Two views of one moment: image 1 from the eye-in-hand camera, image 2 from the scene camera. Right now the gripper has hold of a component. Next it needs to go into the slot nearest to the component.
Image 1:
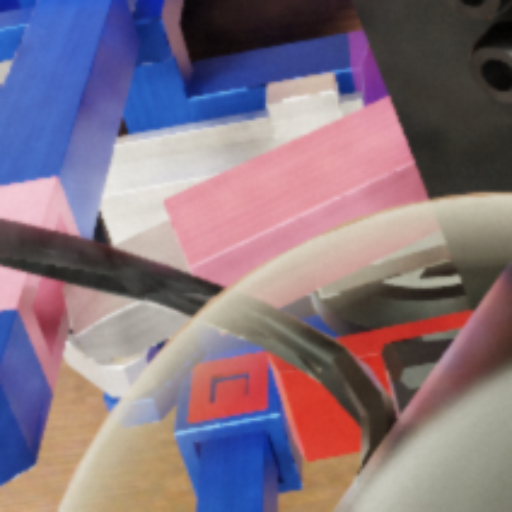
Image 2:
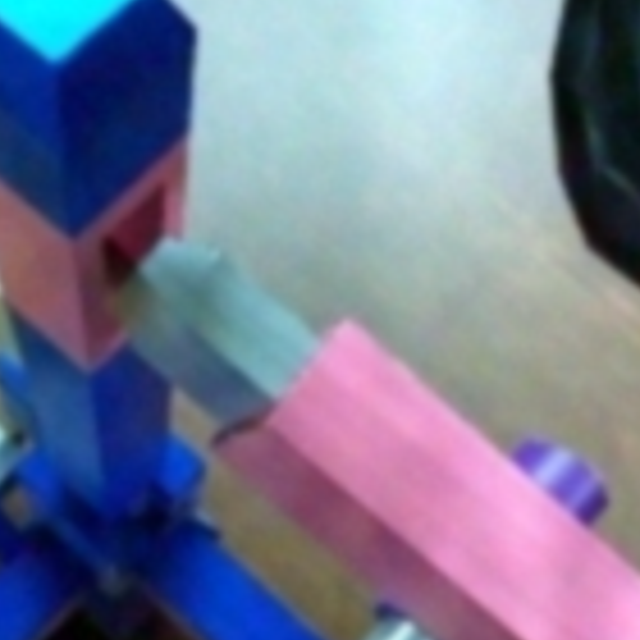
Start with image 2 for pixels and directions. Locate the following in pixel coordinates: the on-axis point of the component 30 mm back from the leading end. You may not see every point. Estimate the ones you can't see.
(432, 525)
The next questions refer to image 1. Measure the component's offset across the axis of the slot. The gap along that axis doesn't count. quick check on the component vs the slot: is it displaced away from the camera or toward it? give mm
toward the camera, 2.6 mm
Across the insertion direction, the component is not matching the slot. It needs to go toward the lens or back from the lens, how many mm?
Back from the lens, 2.6 mm.
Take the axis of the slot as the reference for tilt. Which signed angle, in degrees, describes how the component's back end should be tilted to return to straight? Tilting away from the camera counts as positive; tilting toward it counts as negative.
-10°
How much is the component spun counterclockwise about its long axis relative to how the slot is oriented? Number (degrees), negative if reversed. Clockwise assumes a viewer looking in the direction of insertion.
+1
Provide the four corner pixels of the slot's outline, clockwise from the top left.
(57, 212), (74, 259), (51, 355), (31, 307)
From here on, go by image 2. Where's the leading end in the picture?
(134, 271)
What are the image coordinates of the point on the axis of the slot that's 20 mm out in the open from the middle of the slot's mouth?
(325, 429)
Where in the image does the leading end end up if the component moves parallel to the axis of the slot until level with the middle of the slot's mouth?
(113, 253)
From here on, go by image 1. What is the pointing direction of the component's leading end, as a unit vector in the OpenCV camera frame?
[-0.89, 0.41, -0.19]
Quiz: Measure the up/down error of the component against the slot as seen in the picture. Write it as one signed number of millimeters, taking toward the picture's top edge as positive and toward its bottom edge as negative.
-4.6 mm
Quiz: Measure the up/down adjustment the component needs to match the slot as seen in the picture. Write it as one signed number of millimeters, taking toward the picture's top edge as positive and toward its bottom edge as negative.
+4.6 mm
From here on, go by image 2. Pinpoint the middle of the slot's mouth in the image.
(133, 266)
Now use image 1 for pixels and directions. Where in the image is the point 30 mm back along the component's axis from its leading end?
(331, 200)
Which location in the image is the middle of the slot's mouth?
(54, 281)
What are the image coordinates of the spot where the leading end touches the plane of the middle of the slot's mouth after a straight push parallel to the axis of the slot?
(53, 326)
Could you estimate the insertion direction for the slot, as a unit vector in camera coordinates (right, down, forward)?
[-0.98, 0.18, 0.02]
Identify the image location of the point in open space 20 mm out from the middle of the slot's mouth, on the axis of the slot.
(236, 248)
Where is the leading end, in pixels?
(73, 322)
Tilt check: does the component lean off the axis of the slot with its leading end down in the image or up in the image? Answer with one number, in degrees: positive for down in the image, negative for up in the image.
+15
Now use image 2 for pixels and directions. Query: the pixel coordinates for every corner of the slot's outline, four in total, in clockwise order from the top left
(101, 240), (165, 180), (160, 287), (107, 337)
